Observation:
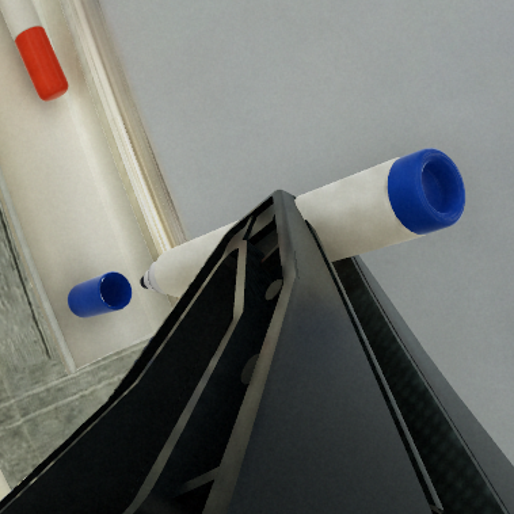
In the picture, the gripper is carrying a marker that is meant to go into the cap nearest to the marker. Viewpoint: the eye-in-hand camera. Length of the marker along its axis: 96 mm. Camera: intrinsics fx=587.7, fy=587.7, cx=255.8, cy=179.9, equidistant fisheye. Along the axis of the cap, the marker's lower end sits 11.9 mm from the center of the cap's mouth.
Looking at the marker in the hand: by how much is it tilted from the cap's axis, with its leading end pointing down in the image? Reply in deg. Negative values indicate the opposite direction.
-0.3

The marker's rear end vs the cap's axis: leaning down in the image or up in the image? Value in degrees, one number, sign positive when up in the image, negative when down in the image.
-0.3

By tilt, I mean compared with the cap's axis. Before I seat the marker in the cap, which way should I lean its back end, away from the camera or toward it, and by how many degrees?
Away from the camera, by 8.0 degrees.

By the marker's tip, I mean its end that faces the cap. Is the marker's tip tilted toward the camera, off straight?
No.

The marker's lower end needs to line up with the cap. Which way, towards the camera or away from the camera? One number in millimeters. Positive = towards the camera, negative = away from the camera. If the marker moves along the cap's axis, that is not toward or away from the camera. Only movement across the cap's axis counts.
1.9

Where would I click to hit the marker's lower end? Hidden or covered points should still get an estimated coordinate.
[142, 283]

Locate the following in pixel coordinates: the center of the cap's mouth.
[115, 290]

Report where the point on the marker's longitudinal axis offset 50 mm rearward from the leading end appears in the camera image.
[245, 251]

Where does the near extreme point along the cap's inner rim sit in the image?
[101, 295]

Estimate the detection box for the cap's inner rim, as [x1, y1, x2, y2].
[100, 274, 130, 306]

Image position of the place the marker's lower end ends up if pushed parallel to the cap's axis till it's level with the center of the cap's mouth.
[121, 289]
